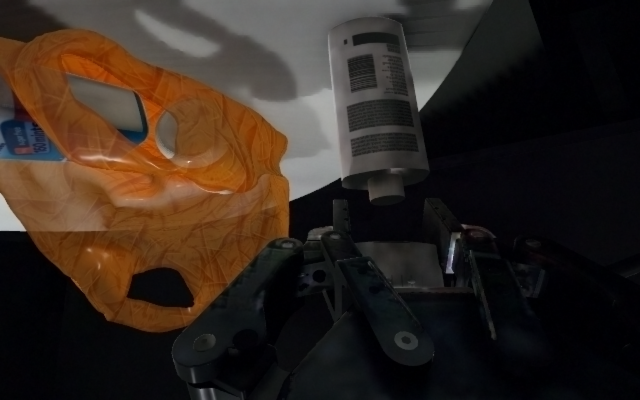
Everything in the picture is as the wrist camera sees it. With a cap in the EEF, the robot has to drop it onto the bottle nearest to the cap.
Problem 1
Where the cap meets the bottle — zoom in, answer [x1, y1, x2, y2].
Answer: [300, 170, 440, 310]
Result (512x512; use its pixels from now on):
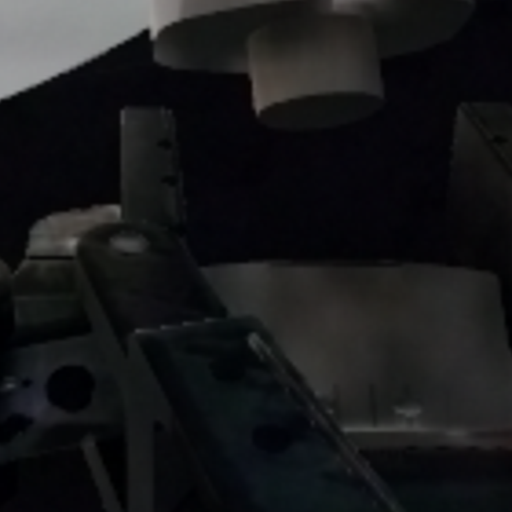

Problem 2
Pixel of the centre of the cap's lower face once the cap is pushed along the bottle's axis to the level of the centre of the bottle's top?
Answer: x=301, y=114

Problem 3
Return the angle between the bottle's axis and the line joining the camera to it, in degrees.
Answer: 74.1

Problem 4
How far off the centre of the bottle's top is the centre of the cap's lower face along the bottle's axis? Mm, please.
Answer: 25.3 mm

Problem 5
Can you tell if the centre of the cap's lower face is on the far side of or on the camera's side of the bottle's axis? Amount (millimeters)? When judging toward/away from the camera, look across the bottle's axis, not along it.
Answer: 0.1 mm to the far side

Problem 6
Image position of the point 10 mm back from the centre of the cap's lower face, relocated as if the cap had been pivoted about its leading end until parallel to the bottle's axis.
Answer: x=335, y=366

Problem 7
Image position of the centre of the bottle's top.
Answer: x=320, y=112

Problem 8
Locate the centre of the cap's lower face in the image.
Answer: x=325, y=291

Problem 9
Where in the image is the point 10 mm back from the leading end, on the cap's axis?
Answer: x=330, y=365

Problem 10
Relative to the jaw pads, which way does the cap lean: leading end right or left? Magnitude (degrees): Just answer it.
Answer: 1.2° right

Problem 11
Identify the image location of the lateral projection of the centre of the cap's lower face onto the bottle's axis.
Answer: x=345, y=289

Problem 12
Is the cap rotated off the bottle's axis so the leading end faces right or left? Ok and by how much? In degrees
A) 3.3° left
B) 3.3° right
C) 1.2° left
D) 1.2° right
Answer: B

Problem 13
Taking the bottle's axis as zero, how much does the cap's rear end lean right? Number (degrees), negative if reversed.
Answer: -3.3

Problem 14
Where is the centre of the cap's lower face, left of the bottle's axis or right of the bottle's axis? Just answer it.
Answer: left

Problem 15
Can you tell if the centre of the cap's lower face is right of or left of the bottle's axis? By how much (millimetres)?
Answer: 2.6 mm left

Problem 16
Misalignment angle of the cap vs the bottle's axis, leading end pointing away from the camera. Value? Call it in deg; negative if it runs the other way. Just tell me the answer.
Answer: 8.6

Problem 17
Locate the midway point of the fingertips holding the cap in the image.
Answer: x=307, y=164

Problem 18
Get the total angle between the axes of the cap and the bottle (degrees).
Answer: 9.2
